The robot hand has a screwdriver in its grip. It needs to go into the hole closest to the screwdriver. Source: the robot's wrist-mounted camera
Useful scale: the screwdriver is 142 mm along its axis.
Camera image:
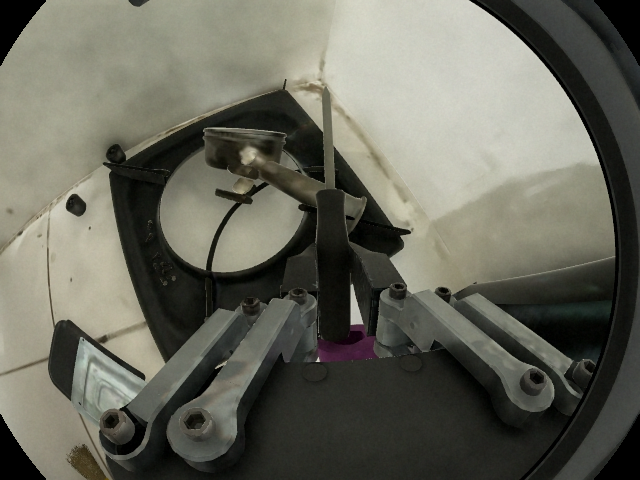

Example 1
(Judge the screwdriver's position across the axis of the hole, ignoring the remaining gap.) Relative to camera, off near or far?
Near
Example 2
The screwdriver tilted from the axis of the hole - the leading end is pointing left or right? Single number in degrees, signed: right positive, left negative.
-7.9
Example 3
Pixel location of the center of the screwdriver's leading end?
[334, 337]
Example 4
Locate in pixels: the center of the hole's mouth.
[348, 337]
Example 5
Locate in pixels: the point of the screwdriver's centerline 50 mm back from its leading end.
[332, 248]
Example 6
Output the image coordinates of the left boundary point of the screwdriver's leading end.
[319, 338]
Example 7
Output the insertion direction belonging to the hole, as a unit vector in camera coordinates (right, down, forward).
[0.17, 0.98, 0.04]
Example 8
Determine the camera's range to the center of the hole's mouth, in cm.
14.8 cm
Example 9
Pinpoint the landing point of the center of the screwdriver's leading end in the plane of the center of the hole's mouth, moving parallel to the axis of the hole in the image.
[335, 342]
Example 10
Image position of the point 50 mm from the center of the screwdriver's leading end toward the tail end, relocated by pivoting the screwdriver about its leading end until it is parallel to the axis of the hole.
[318, 250]
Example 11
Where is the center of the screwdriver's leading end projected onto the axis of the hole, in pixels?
[347, 332]
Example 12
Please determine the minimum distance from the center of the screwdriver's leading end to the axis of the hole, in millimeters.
8.6 mm
